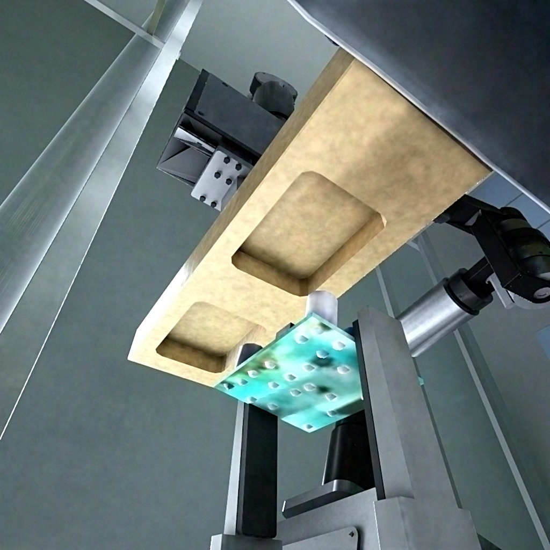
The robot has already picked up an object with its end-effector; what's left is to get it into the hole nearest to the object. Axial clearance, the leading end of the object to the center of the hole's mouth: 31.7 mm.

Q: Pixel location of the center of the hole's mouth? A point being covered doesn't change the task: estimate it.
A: (305,243)
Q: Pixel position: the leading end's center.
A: (312,343)
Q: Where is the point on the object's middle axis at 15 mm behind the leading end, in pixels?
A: (309,381)
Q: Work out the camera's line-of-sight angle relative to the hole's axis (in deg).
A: 41 deg
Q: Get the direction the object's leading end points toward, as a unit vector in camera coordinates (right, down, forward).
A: [0.14, -0.69, 0.71]
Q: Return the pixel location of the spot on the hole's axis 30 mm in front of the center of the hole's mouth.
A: (309,305)
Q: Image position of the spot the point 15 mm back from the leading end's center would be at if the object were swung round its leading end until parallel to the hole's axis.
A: (315,382)
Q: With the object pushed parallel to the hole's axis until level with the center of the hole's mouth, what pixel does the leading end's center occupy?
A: (308,278)
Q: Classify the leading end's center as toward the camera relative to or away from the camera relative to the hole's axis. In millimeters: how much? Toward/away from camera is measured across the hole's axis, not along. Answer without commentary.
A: Away, 18.4 mm
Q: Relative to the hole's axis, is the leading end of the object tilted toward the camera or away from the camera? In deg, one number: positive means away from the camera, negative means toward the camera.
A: 2
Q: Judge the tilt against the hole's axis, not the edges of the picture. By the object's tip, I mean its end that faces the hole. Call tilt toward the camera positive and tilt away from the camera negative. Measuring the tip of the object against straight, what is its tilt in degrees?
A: -2°
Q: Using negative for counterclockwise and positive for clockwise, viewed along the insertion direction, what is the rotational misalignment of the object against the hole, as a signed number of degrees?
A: +2°
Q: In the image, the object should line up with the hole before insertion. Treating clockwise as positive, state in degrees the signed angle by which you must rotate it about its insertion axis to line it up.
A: -2°
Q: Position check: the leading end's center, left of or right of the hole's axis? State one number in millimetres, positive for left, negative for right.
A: -0.2
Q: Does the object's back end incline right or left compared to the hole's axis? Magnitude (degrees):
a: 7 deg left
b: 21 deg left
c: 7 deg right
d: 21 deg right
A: a
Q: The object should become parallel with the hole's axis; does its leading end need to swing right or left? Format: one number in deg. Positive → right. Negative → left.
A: -7
